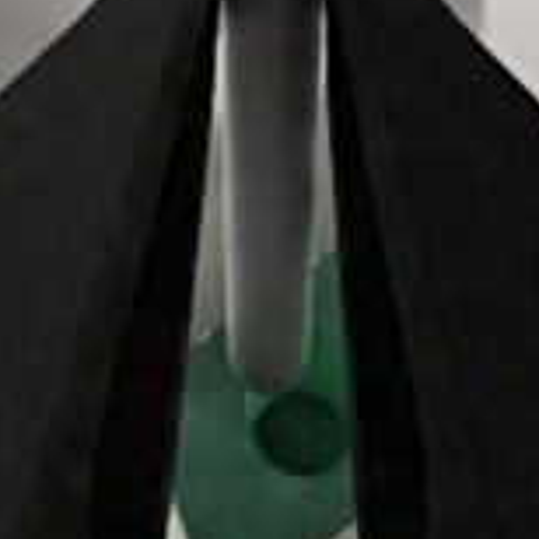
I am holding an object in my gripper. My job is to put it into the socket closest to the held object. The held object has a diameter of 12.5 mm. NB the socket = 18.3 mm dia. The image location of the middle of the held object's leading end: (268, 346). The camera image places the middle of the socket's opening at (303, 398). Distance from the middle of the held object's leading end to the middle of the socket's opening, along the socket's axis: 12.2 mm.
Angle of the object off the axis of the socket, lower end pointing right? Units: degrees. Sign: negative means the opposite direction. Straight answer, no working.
0.6
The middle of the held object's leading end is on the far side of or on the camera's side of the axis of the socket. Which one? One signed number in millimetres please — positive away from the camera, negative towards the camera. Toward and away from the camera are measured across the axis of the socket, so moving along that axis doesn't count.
1.1
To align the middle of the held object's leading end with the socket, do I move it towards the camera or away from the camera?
towards
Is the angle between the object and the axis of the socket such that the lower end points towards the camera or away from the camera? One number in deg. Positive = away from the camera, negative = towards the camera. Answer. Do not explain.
-1.4
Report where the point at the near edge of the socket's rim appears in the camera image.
(300, 477)
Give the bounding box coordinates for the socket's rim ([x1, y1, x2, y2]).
[246, 328, 360, 476]
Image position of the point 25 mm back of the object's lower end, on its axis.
(269, 248)
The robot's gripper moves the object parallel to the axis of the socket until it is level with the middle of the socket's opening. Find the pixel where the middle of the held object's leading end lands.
(267, 386)
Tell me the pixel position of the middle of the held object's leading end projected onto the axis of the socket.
(305, 357)
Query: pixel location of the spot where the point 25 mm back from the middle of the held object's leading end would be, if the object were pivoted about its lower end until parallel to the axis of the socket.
(271, 253)
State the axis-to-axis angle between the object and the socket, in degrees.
1.5
